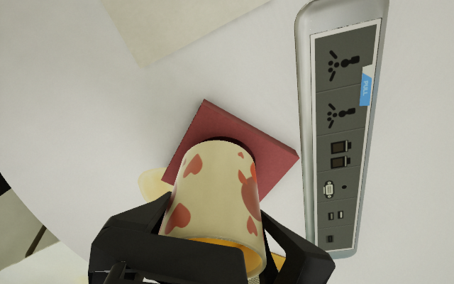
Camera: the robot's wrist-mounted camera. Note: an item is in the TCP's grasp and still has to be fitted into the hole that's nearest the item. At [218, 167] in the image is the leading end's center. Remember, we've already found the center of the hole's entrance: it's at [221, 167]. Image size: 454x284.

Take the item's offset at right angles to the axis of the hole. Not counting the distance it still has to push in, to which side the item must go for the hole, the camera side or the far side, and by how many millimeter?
To the far side, 8 mm.
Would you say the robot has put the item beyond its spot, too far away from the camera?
No
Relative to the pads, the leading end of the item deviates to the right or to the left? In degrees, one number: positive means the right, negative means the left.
0
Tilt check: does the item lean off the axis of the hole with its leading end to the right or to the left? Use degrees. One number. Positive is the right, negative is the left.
0
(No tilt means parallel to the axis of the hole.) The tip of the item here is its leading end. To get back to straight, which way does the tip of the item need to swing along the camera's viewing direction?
Away from the camera
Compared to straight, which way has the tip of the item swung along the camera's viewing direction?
Toward the camera
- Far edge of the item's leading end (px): [216, 190]
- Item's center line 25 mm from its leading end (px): [216, 185]
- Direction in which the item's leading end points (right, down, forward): [0.03, -0.62, 0.79]
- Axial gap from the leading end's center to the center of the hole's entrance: 13 mm
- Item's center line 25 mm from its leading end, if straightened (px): [216, 182]
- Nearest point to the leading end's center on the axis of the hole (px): [221, 173]
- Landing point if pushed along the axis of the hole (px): [219, 160]
